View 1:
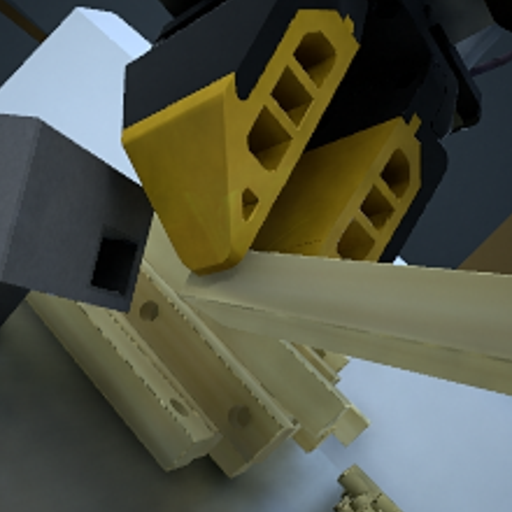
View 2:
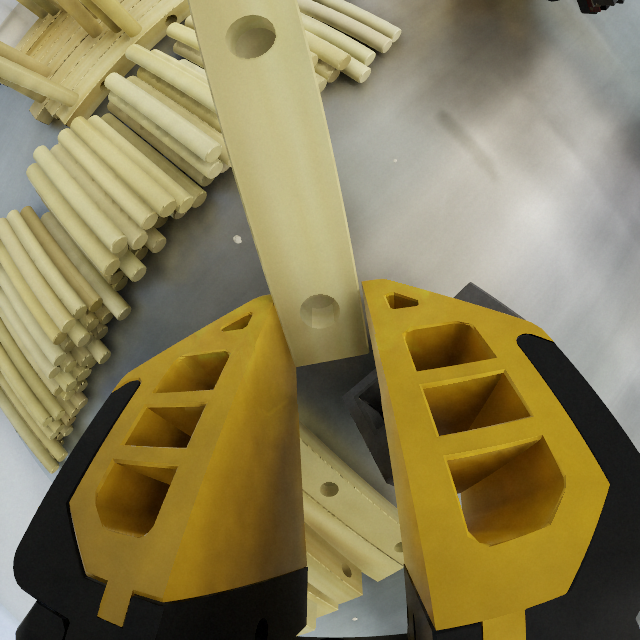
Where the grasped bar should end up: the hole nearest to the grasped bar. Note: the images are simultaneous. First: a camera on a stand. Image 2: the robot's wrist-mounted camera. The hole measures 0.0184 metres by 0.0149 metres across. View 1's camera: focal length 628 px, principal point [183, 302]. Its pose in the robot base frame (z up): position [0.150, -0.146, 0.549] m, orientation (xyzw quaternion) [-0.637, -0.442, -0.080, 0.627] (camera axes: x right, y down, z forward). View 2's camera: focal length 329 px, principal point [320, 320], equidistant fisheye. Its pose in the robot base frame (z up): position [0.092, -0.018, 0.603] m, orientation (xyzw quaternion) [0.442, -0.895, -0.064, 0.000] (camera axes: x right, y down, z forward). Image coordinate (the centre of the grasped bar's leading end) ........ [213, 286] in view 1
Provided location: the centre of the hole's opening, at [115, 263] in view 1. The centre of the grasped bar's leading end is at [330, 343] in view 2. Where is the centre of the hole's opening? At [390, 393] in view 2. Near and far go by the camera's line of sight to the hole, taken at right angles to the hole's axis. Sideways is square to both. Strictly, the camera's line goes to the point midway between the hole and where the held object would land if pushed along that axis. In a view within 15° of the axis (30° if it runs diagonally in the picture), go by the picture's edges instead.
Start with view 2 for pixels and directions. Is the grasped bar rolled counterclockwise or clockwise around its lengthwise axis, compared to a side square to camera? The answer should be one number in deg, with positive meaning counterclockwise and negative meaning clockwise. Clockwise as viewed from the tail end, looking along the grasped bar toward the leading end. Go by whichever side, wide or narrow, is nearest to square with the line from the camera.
-5
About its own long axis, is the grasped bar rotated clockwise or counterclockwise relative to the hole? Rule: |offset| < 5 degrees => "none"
clockwise
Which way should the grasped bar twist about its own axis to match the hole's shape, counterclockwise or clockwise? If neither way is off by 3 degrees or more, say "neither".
counterclockwise
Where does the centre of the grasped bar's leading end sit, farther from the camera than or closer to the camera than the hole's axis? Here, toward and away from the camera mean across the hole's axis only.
farther
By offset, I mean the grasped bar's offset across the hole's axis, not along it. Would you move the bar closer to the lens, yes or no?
Yes
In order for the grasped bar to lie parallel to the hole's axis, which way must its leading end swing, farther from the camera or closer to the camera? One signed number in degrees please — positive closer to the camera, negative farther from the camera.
6
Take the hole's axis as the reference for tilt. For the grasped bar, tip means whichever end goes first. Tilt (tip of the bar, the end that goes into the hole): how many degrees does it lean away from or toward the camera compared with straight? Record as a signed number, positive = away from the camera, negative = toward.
6°
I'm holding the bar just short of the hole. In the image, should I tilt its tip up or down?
Up
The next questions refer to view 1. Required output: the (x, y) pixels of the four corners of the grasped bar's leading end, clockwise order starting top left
[202, 245], [245, 279], [223, 326], [177, 294]
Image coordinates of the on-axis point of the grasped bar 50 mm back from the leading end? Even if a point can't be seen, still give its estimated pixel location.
[383, 316]
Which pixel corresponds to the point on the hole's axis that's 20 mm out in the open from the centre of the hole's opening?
[181, 277]
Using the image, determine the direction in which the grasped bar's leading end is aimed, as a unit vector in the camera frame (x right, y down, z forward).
[-0.60, -0.13, 0.79]
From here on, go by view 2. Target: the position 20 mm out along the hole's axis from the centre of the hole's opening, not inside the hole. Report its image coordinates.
[353, 361]
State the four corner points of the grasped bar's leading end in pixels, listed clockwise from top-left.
[296, 333], [361, 320], [370, 354], [295, 368]
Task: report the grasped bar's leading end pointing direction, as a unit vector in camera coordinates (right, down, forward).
[0.21, 0.81, 0.54]
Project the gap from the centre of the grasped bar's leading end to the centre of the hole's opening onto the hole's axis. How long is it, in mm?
29 mm
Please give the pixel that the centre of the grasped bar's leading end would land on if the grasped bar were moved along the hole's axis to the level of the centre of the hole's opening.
[388, 393]
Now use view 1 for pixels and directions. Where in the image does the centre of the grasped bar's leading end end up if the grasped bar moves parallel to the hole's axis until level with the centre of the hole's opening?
[115, 265]
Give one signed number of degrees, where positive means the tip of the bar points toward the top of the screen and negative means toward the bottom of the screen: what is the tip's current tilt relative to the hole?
-2
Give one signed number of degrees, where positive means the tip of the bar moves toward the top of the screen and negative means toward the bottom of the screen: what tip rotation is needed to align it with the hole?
2
